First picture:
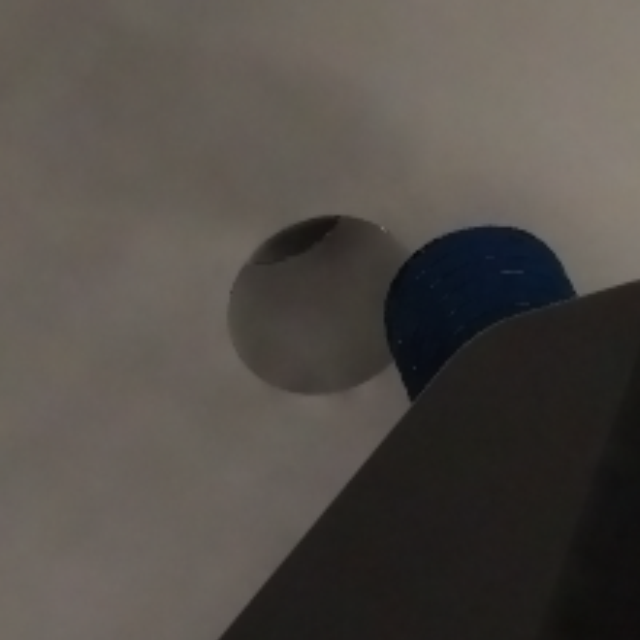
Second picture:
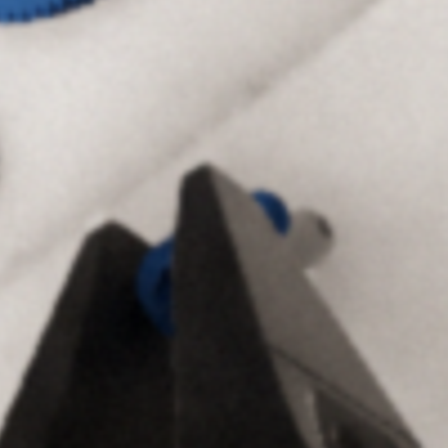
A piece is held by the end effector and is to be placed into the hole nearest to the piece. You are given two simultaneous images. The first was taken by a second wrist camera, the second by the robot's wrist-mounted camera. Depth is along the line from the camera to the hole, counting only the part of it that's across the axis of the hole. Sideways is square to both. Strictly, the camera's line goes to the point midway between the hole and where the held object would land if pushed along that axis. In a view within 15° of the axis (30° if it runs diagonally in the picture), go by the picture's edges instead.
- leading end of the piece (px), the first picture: [473, 301]
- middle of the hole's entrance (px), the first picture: [326, 307]
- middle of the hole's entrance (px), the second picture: [305, 237]
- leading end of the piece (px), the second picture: [264, 216]
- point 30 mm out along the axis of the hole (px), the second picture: [218, 308]
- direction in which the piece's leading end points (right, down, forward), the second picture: [0.39, -0.10, 0.92]
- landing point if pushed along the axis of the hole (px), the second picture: [288, 199]
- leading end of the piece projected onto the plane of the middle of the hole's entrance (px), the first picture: [421, 211]

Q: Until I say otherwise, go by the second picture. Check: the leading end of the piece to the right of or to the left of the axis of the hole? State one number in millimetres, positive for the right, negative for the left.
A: -3

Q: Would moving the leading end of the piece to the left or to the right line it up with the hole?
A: right

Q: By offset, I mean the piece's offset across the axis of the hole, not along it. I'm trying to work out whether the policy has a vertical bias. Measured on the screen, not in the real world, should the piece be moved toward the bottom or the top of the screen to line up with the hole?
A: Bottom

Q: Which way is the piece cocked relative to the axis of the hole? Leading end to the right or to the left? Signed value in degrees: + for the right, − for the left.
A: -3

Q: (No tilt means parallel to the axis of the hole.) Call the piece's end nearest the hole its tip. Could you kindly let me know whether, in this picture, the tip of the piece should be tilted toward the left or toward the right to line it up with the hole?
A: The tip should be tilted toward the right.

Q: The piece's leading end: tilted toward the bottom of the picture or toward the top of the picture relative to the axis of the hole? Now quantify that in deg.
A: up, 3°
